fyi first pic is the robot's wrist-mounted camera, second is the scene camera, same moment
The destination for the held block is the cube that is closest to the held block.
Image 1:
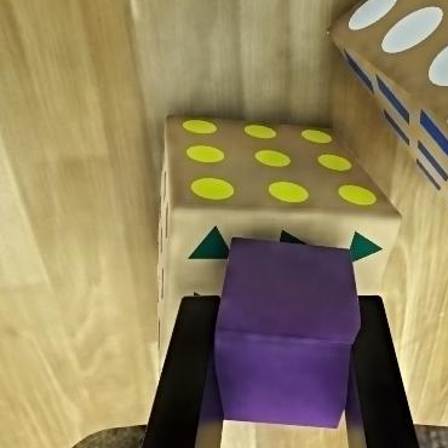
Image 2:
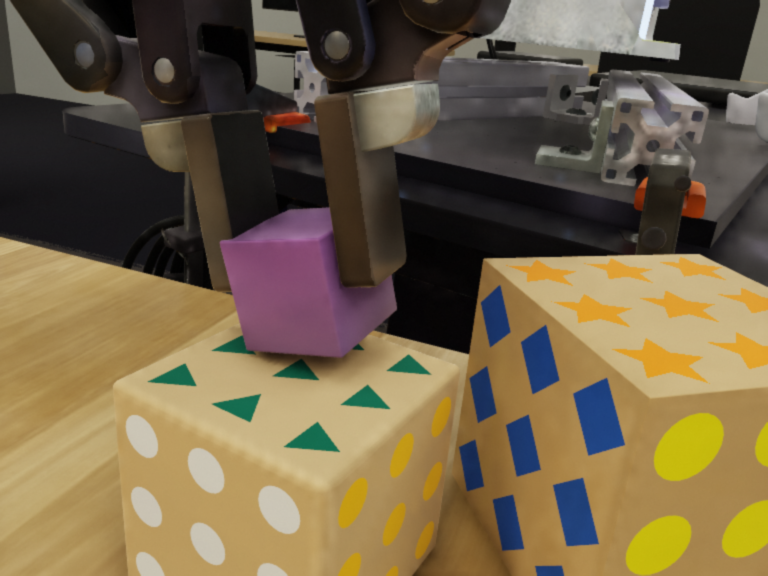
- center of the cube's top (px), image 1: (277, 306)
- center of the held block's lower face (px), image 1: (284, 286)
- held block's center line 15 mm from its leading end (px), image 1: (283, 339)
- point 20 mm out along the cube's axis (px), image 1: (297, 372)
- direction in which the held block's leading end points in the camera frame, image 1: [0.01, -0.57, 0.82]
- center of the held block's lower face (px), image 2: (324, 330)
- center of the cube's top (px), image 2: (297, 371)
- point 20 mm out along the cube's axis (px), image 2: (301, 285)
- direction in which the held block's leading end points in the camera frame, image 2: [0.16, 0.93, 0.32]
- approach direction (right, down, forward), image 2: [-0.08, 0.92, 0.38]
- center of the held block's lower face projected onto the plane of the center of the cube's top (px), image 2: (323, 350)
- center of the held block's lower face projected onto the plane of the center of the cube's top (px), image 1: (279, 270)
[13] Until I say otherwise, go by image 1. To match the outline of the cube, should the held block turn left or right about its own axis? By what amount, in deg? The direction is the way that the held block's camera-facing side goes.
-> 4° right
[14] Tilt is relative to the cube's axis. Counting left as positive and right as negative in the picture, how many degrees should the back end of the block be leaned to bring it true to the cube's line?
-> -14°
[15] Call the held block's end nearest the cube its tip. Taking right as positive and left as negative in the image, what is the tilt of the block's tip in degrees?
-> 14°
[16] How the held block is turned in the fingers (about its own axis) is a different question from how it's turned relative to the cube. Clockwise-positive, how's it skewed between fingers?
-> +8°
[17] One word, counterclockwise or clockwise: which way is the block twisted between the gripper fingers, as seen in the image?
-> clockwise
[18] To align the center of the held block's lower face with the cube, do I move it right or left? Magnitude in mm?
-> 3.1 mm left
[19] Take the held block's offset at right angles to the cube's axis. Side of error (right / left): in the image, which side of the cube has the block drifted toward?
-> Right
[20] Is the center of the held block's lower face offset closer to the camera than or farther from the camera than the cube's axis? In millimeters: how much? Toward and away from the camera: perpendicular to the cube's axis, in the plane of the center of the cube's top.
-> 10.7 mm closer
